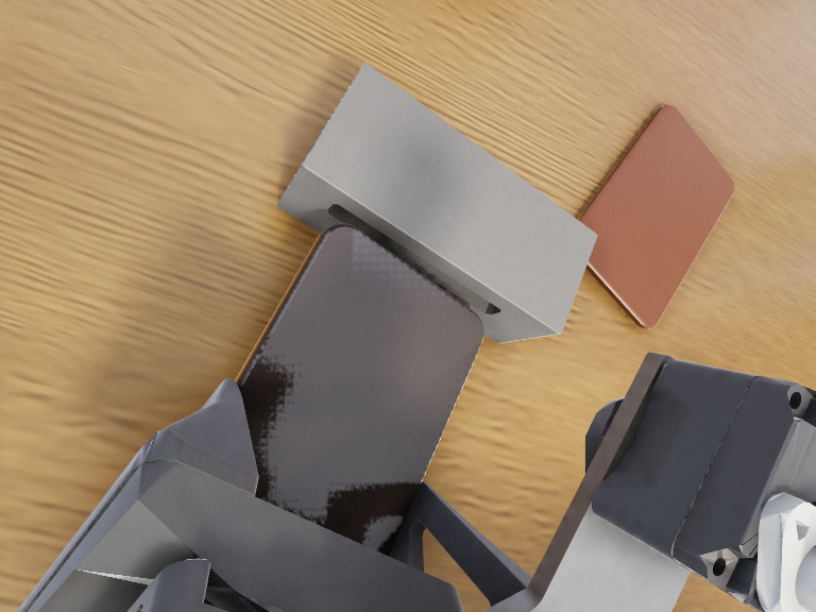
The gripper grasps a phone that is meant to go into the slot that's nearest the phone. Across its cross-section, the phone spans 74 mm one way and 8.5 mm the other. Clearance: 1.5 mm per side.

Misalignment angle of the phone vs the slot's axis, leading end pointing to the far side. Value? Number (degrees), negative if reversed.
-1
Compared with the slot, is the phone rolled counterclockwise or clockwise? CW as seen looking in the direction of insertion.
clockwise
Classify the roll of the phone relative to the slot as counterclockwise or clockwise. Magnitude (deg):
6° clockwise
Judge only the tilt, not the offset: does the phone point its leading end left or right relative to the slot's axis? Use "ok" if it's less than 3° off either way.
ok
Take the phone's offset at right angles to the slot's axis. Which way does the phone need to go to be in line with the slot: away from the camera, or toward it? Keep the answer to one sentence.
It needs to go away from the camera.
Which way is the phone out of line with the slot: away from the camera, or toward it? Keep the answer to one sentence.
It is out of line toward the camera.
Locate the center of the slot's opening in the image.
(417, 263)
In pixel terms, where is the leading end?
(414, 272)
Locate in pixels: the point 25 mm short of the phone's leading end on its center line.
(385, 332)
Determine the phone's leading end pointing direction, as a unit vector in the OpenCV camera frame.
[0.42, -0.85, 0.31]
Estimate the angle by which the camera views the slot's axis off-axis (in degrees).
67
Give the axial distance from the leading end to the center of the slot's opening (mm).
6
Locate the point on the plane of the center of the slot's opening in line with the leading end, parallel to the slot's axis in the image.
(421, 259)
